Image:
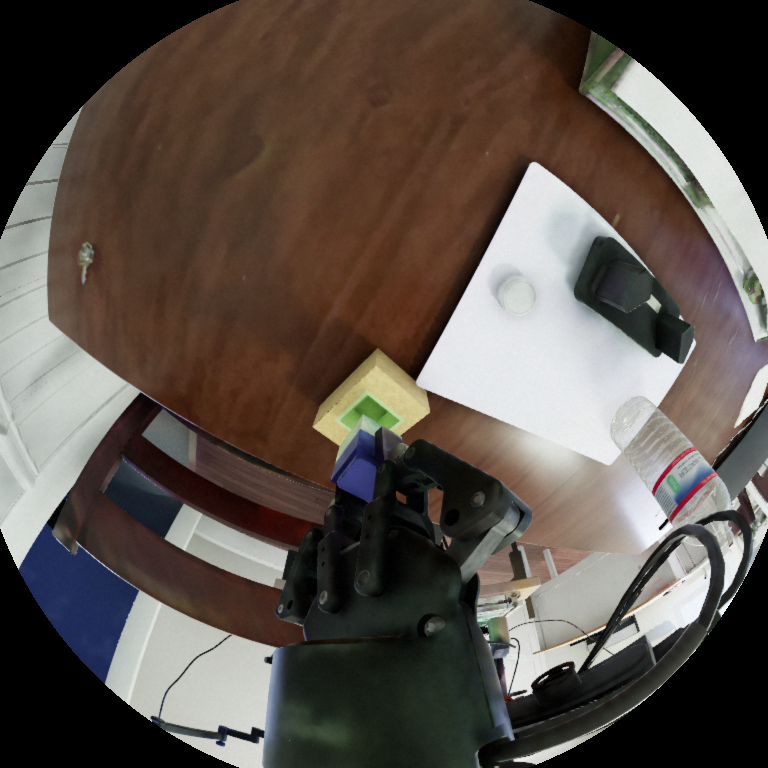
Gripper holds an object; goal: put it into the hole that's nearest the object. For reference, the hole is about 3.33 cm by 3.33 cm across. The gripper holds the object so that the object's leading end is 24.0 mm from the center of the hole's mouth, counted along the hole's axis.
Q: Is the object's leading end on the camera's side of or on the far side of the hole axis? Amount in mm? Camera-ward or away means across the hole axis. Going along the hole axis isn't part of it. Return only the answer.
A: Far side, 0.1 mm

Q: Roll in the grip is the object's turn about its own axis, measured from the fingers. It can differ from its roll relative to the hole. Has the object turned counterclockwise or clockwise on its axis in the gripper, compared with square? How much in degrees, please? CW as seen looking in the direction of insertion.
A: Counterclockwise, 9°

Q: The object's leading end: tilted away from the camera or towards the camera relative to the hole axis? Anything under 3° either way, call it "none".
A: Away

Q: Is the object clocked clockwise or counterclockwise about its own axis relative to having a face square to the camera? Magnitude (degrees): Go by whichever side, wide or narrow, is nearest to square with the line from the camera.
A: Clockwise, 27°

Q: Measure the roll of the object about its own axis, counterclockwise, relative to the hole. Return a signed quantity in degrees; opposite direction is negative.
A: 10

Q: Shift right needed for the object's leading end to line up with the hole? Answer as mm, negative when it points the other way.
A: -2.2

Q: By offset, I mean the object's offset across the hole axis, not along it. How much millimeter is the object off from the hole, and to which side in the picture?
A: 2.2 mm to the right

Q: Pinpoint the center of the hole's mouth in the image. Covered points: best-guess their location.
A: (369, 420)

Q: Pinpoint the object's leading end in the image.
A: (370, 441)

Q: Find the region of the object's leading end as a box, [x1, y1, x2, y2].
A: [339, 413, 401, 466]

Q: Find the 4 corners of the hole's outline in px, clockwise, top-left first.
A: (339, 420), (367, 394), (400, 420), (371, 443)

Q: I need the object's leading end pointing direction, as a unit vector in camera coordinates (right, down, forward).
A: [0.01, -0.35, 0.94]

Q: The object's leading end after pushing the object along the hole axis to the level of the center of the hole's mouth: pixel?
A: (372, 421)
